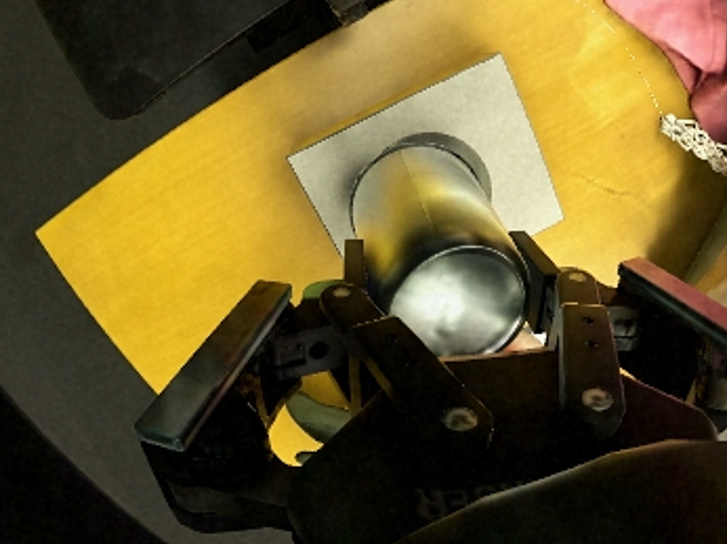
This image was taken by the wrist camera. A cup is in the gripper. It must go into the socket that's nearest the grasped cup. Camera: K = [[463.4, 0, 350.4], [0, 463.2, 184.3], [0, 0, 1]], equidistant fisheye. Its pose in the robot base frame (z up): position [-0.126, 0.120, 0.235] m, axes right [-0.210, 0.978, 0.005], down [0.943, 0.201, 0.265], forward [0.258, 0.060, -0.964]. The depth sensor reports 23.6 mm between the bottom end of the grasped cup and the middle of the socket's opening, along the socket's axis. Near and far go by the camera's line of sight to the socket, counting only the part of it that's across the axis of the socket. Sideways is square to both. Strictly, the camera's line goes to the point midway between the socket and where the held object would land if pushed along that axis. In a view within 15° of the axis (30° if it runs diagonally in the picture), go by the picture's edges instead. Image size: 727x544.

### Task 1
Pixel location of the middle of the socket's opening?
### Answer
(428, 198)
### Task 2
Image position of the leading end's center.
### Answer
(417, 208)
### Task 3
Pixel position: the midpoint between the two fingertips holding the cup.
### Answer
(435, 256)
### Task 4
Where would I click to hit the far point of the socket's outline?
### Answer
(454, 251)
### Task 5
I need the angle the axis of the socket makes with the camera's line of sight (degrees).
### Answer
19.6°
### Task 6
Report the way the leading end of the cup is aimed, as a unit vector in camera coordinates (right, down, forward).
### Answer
[0.00, -0.29, 0.96]
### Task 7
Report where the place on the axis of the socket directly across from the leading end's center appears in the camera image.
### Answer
(436, 212)
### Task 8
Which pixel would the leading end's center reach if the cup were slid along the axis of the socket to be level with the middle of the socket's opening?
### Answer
(411, 194)
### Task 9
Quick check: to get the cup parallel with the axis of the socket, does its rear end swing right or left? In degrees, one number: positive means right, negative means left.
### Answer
0.9
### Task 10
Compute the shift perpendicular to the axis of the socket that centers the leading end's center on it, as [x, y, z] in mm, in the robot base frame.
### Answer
[-0.1, 9.4, 0.0]
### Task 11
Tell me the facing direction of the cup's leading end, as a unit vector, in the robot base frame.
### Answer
[-0.03, 0.00, -1.00]
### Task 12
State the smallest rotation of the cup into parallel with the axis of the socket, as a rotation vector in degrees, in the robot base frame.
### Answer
[0, -2, 0]
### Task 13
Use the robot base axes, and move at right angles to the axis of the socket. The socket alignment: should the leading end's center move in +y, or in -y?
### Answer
+y
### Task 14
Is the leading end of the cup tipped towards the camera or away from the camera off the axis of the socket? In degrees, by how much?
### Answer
Towards, 1.3°
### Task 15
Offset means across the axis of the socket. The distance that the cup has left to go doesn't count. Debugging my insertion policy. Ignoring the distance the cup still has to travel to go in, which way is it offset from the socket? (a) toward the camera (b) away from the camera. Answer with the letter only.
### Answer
a
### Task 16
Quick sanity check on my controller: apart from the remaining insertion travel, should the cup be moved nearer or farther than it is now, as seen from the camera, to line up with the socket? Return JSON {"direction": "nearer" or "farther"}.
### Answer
{"direction": "farther"}
